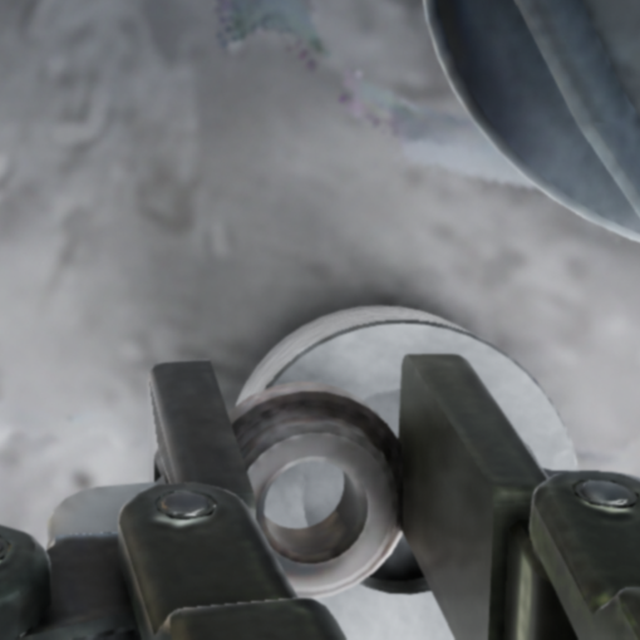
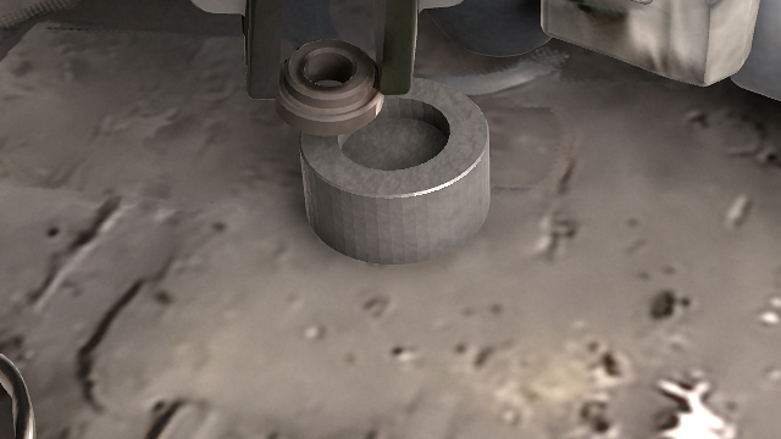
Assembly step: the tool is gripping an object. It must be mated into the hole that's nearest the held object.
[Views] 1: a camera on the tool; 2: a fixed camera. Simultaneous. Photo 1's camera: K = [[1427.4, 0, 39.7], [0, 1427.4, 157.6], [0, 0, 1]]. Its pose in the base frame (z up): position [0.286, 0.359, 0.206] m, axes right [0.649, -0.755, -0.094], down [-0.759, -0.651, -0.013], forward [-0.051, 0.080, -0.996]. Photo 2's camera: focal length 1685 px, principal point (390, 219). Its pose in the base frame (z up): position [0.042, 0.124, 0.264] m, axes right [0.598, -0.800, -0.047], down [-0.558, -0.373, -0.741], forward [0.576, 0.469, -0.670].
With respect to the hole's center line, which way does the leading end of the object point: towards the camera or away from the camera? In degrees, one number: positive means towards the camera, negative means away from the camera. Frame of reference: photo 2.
-6
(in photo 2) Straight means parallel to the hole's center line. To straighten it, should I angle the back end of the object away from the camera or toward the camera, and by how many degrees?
Away from the camera, 6 degrees
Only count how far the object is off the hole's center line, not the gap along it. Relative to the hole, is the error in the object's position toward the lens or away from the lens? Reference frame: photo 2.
Away from the lens
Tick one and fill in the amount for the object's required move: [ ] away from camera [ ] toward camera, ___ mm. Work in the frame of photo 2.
Toward camera, 2.7 mm
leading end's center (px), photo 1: (297, 482)
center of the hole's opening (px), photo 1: (405, 491)
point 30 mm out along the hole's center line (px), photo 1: (450, 553)
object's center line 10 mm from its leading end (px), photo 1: (313, 509)
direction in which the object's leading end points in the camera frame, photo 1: [0.00, -0.08, 1.00]
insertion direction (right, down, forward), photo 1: [0.09, 0.01, 1.00]
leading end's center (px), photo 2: (328, 99)
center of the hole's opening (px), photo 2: (393, 133)
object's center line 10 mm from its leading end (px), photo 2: (329, 66)
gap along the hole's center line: 9.1 mm
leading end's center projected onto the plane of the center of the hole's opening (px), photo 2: (330, 130)
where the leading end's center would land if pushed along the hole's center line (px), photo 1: (291, 467)
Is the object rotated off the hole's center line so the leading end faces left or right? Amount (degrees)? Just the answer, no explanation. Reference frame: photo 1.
left, 5°
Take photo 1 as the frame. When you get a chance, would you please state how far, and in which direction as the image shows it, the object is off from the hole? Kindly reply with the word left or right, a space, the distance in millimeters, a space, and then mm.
left 14.3 mm
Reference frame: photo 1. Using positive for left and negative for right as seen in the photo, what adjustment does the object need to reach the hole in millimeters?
-14.3 mm
